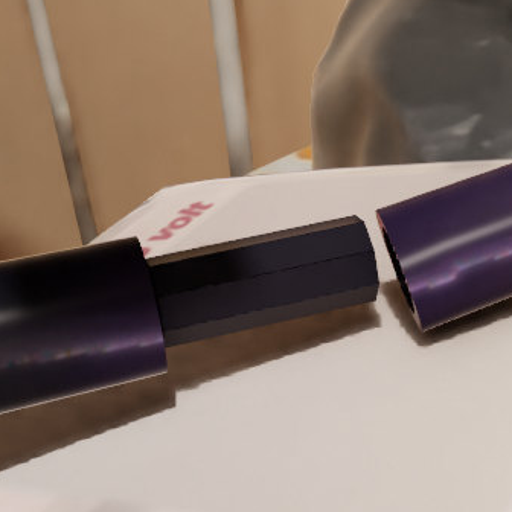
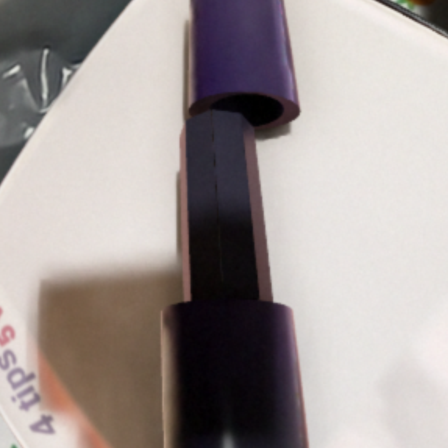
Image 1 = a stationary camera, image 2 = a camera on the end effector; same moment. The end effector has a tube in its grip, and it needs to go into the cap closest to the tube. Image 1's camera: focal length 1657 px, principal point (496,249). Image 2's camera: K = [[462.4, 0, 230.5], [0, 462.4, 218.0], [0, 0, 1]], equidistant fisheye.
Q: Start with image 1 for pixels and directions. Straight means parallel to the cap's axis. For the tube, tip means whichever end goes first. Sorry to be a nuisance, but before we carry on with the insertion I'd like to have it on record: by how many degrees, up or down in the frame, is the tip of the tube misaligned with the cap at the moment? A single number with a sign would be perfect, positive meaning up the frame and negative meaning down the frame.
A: -7.5°
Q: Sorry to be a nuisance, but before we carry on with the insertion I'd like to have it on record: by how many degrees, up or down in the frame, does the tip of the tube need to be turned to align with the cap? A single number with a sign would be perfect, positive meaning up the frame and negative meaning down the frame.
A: +7.5°
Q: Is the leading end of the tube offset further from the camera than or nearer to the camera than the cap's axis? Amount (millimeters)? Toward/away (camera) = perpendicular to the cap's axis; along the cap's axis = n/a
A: Further, 4.2 mm
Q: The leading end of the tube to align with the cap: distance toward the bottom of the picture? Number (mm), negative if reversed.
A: 3.6
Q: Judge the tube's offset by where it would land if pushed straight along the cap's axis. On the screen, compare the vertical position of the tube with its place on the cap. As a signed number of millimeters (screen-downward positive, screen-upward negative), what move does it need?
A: +3.6 mm
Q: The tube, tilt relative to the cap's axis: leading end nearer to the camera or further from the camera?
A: Further
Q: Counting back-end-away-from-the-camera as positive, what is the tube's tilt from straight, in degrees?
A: -9.6 degrees
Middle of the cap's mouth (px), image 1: (398,270)
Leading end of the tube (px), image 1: (365,257)
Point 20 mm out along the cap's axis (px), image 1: (275,315)
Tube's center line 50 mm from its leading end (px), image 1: (40,327)
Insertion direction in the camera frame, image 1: [0.93, -0.34, 0.14]
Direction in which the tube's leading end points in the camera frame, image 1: [0.93, -0.20, 0.30]
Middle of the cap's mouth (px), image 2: (245,111)
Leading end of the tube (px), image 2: (216,132)
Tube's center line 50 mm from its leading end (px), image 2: (236,420)
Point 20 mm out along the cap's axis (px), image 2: (251,215)
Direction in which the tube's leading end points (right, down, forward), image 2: [-0.07, -0.90, 0.43]
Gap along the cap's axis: 3.9 mm
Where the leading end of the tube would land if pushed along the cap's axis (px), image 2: (215,113)
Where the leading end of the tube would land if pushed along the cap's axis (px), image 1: (388,249)
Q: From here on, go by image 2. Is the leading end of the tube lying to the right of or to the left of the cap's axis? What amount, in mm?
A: Left, 5.5 mm
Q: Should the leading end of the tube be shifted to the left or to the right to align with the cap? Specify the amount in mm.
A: Right, 5.5 mm
